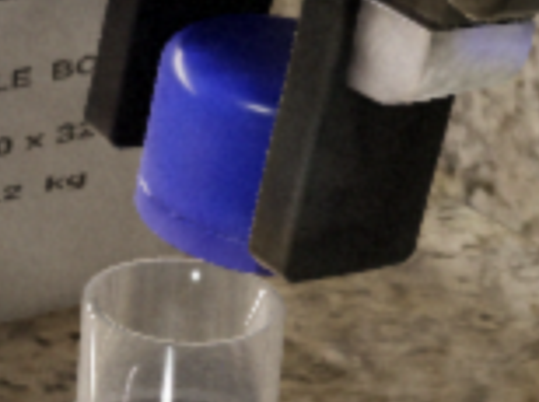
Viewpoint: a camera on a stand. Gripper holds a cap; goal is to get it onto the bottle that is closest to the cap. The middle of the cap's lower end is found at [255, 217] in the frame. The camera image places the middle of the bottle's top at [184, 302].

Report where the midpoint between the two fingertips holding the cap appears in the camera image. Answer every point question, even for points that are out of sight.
[241, 198]
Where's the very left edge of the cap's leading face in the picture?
[134, 197]
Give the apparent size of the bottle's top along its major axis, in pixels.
204 px
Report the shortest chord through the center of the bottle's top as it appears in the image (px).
90 px
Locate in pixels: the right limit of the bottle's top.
[287, 310]
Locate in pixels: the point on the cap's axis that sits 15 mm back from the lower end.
[276, 109]
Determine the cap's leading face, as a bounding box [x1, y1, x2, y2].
[134, 160, 375, 278]
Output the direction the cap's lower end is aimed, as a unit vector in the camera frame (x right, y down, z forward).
[-0.17, 0.86, 0.47]
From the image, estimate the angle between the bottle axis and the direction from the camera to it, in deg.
64°
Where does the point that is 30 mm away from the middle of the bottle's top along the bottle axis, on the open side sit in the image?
[201, 76]
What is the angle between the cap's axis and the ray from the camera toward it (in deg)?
63°
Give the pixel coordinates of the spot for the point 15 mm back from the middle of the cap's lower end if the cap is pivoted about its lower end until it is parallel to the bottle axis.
[265, 106]
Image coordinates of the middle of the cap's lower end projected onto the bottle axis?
[189, 235]
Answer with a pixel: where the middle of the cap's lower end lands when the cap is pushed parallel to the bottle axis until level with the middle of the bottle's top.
[249, 283]
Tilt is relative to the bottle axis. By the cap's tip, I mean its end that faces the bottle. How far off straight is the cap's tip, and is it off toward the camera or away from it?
2°, away from the camera
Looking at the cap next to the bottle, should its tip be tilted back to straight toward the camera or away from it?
Its tip should be tilted back toward the camera.
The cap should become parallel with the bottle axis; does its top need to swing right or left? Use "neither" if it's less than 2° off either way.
left
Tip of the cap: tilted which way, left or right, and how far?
5° to the left
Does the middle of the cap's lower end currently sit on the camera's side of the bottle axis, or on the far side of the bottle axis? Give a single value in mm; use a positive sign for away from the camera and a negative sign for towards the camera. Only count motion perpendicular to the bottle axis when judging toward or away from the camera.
6.7
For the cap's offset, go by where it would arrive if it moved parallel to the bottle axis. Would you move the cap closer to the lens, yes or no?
Yes
